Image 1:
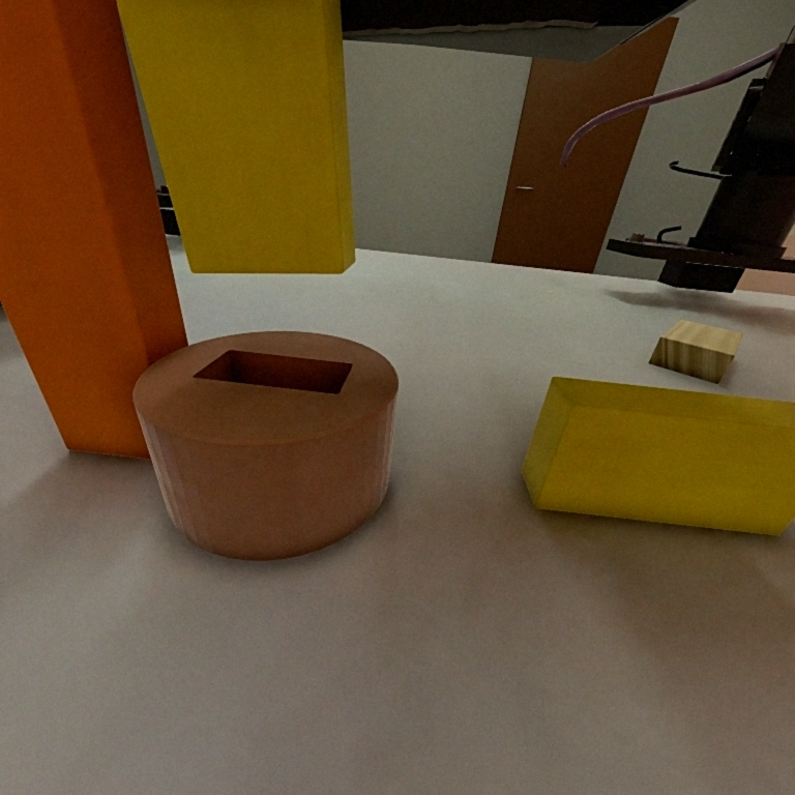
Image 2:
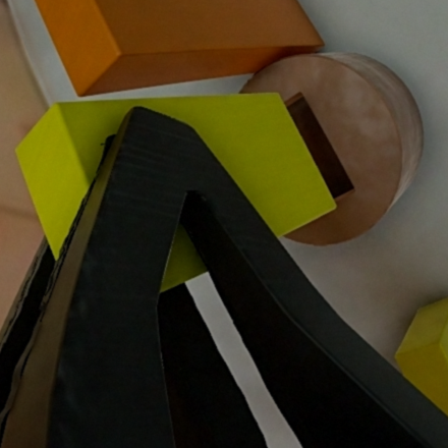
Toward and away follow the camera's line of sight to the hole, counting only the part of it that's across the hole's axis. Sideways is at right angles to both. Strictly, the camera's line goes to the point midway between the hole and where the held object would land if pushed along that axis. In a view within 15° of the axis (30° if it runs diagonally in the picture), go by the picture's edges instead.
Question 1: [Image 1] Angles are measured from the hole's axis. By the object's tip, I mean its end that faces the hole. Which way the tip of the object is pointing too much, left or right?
It points too much to the right.
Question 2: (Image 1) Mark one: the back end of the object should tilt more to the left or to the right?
right
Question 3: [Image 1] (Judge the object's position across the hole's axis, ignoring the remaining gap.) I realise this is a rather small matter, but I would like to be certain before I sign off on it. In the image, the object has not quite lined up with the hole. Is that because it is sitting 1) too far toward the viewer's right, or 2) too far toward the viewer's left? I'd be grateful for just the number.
1
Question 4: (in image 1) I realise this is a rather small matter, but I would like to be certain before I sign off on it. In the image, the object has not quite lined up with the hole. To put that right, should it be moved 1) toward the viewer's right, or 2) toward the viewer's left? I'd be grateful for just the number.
2
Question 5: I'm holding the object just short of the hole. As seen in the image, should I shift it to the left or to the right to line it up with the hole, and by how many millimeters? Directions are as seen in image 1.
To the left, 2 mm
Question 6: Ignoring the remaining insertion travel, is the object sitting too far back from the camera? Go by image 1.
Yes.
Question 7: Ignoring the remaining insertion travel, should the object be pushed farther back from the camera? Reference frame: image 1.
No.
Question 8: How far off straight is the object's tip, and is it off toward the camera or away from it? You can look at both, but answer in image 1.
2°, toward the camera
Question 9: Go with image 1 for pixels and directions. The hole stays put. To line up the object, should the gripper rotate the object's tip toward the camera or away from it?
Rotate the tip 2° away from the camera.
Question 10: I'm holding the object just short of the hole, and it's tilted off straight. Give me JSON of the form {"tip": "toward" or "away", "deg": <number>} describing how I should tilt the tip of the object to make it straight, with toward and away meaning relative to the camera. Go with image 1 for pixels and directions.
{"tip": "away", "deg": 2}
